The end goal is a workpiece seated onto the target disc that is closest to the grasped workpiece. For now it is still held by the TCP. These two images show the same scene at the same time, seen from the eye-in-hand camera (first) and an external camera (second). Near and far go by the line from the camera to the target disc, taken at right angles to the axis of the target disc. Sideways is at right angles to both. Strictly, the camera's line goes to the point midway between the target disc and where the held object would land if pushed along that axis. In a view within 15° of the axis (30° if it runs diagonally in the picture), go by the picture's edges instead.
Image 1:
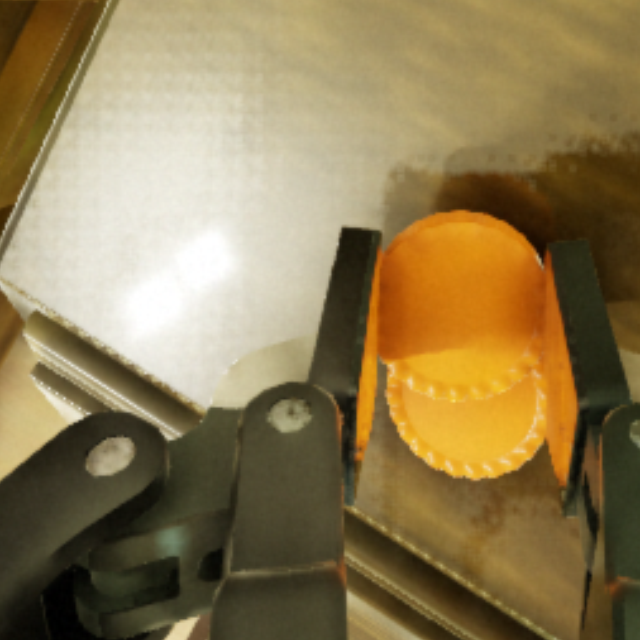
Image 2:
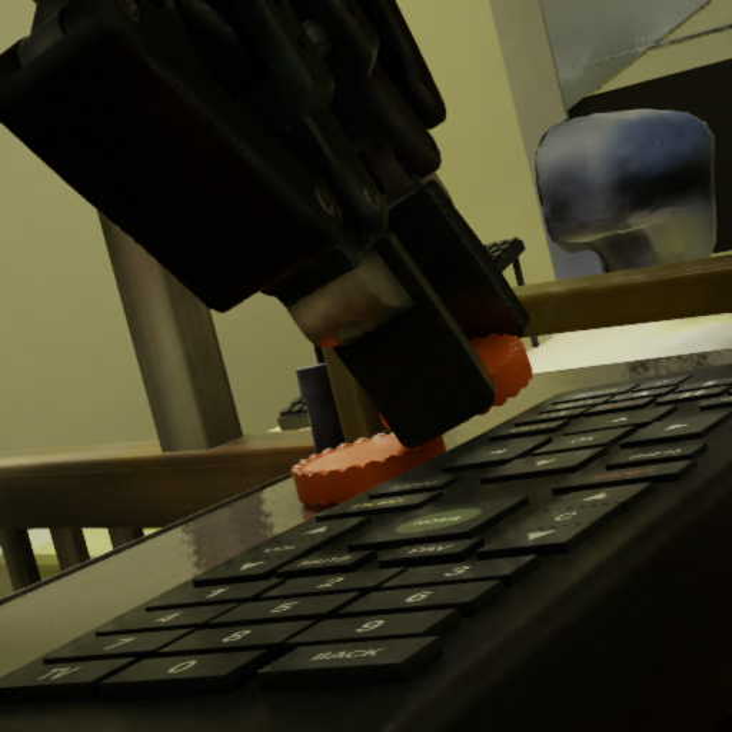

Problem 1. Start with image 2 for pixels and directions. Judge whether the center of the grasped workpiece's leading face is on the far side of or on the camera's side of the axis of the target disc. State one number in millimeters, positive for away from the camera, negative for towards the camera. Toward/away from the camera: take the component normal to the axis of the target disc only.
-5.6
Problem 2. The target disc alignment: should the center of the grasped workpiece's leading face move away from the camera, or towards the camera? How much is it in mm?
Away, 5.6 mm
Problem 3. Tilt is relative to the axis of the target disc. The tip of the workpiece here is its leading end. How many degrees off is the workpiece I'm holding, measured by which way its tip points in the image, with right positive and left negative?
5°
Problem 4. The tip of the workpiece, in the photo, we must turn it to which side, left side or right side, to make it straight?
left
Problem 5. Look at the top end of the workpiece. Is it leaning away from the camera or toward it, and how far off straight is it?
Toward the camera, 10 degrees
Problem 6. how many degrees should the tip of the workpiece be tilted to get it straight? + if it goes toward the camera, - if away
+10°
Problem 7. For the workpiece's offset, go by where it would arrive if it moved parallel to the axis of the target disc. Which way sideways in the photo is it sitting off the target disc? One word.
right
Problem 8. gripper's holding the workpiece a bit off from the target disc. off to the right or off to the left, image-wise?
to the right
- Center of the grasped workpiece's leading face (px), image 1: [459, 296]
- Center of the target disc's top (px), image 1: [467, 397]
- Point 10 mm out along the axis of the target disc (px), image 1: [458, 425]
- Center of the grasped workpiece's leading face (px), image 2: [457, 397]
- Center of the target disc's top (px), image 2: [365, 449]
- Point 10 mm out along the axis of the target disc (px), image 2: [353, 402]
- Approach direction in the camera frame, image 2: [0.25, 0.96, 0.11]
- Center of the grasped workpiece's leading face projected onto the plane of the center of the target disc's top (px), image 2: [465, 428]
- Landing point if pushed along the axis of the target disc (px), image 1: [465, 284]
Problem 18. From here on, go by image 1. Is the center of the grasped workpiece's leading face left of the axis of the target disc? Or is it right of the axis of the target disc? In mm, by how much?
Left, 8.0 mm
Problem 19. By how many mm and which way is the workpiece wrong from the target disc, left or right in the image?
8.0 mm left
